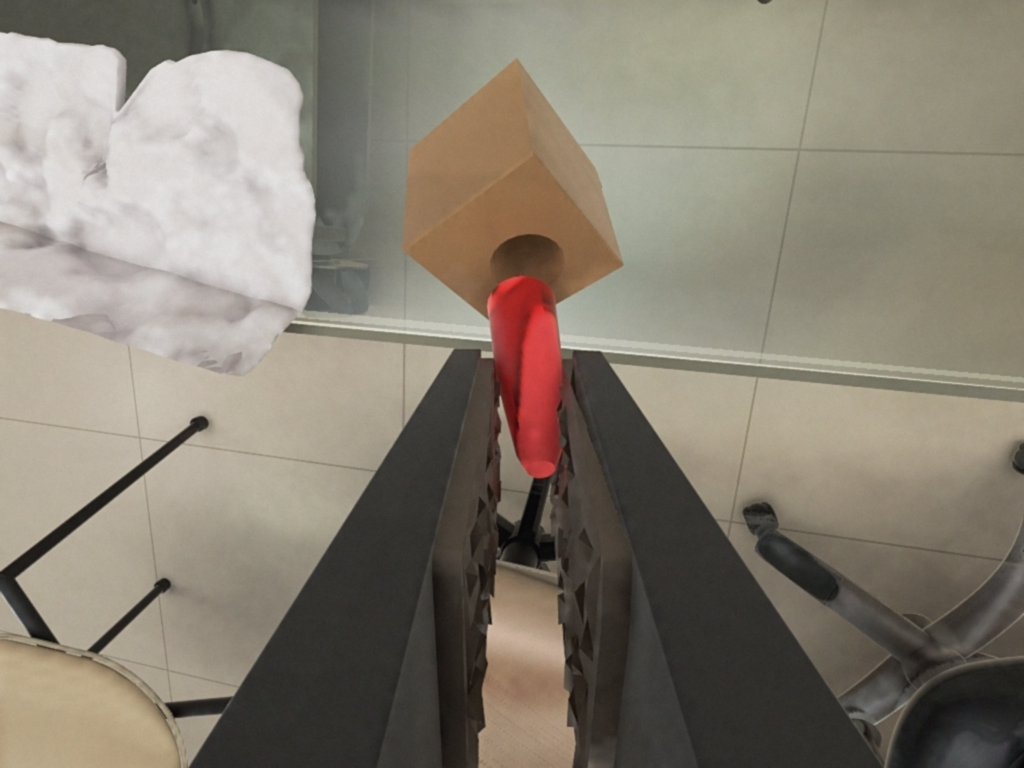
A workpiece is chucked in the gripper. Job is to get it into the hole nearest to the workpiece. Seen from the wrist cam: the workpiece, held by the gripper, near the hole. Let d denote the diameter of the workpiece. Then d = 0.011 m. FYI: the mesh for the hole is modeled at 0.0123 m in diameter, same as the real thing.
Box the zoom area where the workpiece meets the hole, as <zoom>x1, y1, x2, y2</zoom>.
<zoom>350, 140, 770, 560</zoom>
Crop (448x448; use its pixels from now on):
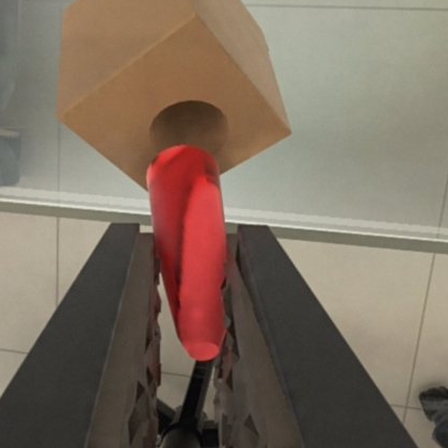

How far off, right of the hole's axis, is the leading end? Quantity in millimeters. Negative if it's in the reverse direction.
-1.7

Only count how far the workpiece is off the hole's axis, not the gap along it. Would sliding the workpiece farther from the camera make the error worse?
Yes

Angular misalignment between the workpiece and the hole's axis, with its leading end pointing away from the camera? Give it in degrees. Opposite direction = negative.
8

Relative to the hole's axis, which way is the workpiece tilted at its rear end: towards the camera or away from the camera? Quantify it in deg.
Towards, 8 deg
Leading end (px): (183, 176)
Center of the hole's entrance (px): (189, 133)
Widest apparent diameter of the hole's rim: 81 px
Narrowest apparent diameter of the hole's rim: 62 px
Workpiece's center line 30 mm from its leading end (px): (201, 336)
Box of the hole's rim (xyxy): [148, 100, 229, 163]
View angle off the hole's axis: 41 deg
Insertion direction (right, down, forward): [-0.07, -0.80, 0.59]
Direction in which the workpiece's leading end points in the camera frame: [-0.06, -0.72, 0.70]
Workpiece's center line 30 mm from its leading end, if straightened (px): (203, 353)
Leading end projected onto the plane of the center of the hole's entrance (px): (180, 149)
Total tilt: 8 deg
